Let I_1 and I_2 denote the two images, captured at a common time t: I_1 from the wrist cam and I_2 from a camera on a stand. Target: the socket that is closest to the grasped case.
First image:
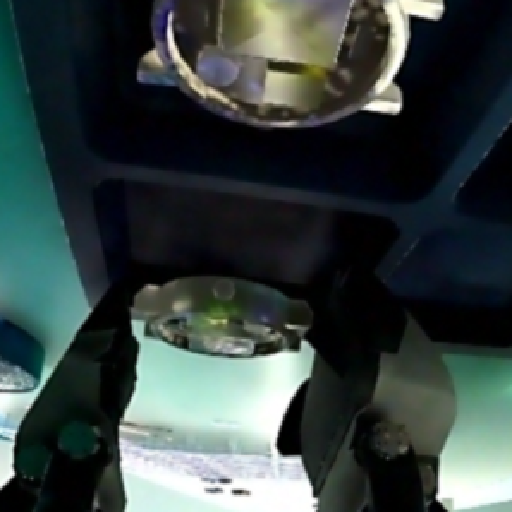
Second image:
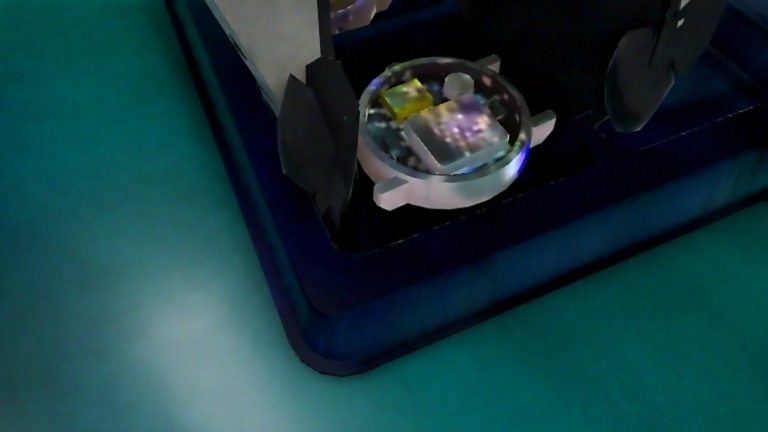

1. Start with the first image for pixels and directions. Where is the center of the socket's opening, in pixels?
(234,271)
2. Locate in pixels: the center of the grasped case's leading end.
(224,302)
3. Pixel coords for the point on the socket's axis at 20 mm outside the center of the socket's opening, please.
(226,351)
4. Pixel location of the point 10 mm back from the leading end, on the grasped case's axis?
(221,339)
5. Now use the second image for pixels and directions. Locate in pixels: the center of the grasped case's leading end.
(439,145)
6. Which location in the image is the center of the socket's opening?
(414,112)
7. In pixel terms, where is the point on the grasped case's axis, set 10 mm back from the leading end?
(443,113)
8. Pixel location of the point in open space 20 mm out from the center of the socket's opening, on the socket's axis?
(416,41)
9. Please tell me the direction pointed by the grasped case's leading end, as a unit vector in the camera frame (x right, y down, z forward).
[0.01, 0.57, 0.82]
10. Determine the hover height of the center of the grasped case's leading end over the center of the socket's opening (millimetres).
2.3 mm
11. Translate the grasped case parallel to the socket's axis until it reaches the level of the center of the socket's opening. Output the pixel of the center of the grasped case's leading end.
(439,152)
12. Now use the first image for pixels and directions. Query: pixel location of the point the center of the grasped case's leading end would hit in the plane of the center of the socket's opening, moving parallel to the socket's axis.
(225,294)
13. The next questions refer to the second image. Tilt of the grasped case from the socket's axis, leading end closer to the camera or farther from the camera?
Farther
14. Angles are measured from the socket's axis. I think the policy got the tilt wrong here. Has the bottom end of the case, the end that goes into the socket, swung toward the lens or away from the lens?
away
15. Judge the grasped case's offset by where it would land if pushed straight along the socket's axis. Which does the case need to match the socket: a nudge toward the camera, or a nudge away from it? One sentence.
It needs a nudge away from the camera.
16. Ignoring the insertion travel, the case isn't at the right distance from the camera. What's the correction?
Move it farther from the camera.
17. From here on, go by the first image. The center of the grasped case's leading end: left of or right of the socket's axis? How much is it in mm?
Left, 1.4 mm
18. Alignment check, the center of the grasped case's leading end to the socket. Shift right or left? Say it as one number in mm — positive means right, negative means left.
+1.4
